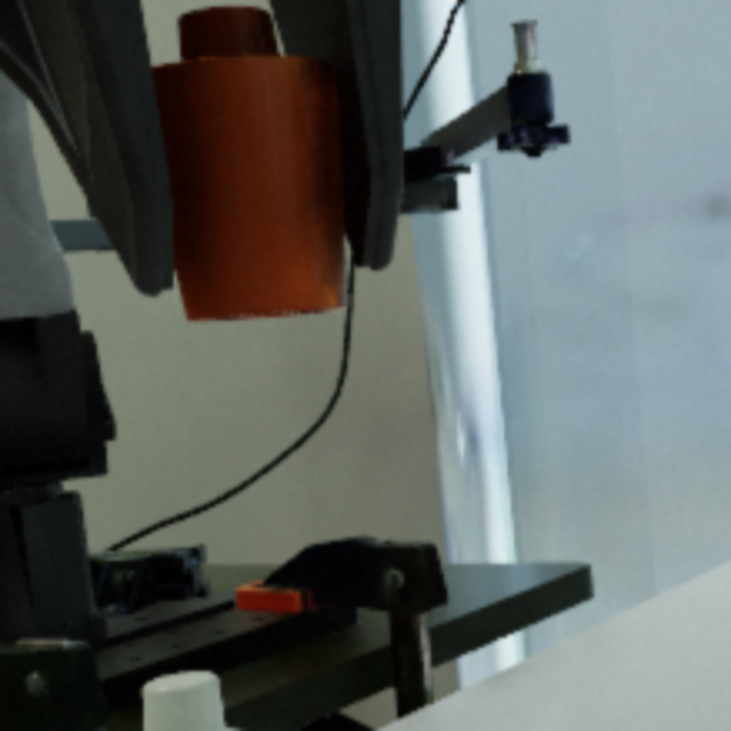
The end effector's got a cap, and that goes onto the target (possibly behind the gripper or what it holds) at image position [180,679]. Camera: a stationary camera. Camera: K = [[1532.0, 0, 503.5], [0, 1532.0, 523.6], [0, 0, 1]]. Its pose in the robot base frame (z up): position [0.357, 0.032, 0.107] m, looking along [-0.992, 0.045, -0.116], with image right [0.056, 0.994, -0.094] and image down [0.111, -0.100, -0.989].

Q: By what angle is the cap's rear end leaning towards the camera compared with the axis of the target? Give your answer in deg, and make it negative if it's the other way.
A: 0
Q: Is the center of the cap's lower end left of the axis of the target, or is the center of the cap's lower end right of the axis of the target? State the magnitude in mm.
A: 12 mm right
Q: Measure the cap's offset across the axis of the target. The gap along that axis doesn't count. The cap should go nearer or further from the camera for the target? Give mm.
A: Nearer, 7 mm.
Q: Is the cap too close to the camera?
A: No.
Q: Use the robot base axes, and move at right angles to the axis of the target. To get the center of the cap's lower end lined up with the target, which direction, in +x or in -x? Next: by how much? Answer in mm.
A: 9 mm +x
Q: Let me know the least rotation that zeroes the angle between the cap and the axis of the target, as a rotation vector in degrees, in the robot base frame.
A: [1, 0, 0]
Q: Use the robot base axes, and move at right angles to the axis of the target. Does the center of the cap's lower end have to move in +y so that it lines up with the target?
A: No
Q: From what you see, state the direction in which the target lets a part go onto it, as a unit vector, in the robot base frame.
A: [0.00, 0.00, -1.00]
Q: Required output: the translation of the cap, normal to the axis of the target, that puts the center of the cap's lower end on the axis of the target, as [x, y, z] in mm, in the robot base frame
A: [8.9, -10.5, 0.0]
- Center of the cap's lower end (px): (267, 315)
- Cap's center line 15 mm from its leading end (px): (252, 151)
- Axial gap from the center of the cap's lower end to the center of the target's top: 32 mm
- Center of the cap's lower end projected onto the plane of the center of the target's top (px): (304, 648)
